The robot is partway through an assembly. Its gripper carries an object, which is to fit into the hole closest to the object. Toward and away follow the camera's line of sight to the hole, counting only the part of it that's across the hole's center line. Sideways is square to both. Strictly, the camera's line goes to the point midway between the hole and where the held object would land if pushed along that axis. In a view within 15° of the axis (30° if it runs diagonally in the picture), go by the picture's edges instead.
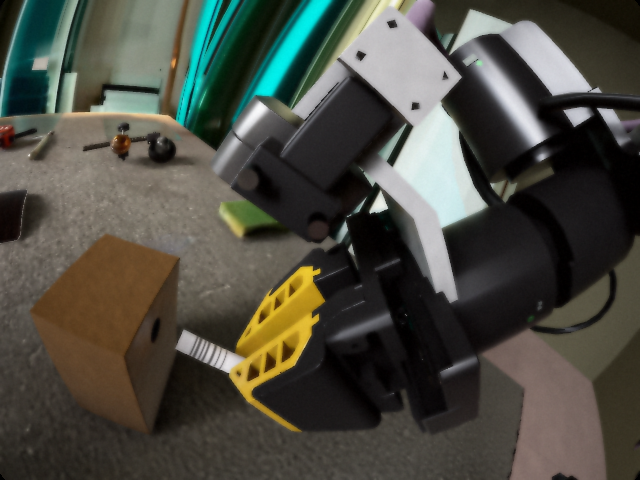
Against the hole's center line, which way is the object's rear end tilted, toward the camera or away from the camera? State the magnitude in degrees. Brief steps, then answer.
If it were straight, the object would be seen about 80° from end-on
It's seen about 90° from end-on
Its rear end leans 90 - 80 = 10° away from the camera, so its leading end points toward the camera
So: Away, 10 deg
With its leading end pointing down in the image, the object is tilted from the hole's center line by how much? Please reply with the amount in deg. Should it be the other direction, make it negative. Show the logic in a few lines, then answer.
Leading end at (179, 338)
20 mm back along its center line: (215, 356)
If it were straight, that would be at (217, 349)
The difference has a component of 7.2 px down in the image
At about 1.94 px/mm, that's 7.2 / 1.94 = 3.7 mm
Its rear end leans asin(3.7 / 20) = 11° that way, so its leading end points up in the image
So: -11
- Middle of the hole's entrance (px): (155, 330)
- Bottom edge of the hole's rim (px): (152, 343)
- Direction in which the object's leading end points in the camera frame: [-0.83, -0.48, -0.28]
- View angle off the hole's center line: 75 deg
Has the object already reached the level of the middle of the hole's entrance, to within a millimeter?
No
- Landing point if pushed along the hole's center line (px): (155, 331)
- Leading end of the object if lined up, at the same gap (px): (179, 337)
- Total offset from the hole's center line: 0.8 mm
